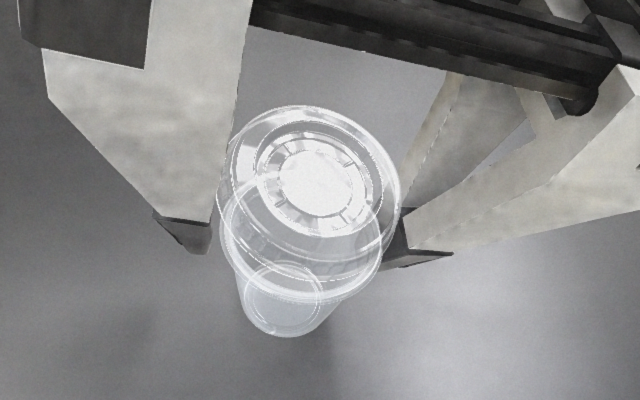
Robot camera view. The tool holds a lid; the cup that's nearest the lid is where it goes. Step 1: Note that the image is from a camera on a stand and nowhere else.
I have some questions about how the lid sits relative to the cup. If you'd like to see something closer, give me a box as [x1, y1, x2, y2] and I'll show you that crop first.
[140, 20, 500, 380]
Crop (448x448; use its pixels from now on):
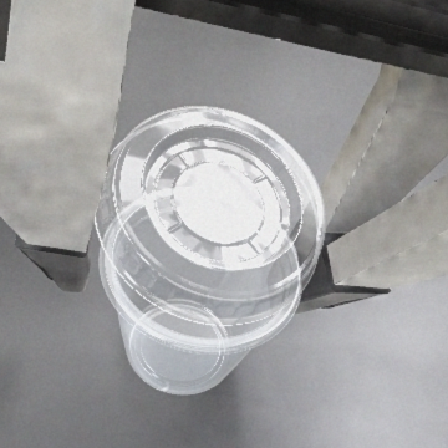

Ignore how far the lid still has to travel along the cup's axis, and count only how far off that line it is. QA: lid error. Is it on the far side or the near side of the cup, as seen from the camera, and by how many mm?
Far side, 2.3 mm

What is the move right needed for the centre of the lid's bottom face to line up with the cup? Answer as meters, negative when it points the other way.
0.0010

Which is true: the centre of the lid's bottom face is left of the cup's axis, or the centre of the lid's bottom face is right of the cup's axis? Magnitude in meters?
0.0010 m left

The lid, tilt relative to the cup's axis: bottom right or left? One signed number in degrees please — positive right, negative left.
-9

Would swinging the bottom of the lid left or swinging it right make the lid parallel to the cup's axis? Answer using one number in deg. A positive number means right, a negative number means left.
9

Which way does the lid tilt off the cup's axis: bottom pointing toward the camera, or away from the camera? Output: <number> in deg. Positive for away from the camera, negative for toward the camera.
9

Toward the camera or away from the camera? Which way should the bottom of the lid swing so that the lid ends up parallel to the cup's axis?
Toward
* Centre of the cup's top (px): [204, 259]
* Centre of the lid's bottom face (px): [212, 213]
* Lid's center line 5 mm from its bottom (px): [219, 201]
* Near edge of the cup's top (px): [180, 347]
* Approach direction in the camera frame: [-0.19, 0.65, 0.74]
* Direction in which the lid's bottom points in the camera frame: [-0.31, 0.48, 0.82]
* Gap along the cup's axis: 0.0118 m
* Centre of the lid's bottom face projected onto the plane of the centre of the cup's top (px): [202, 250]
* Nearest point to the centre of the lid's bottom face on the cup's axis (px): [214, 223]
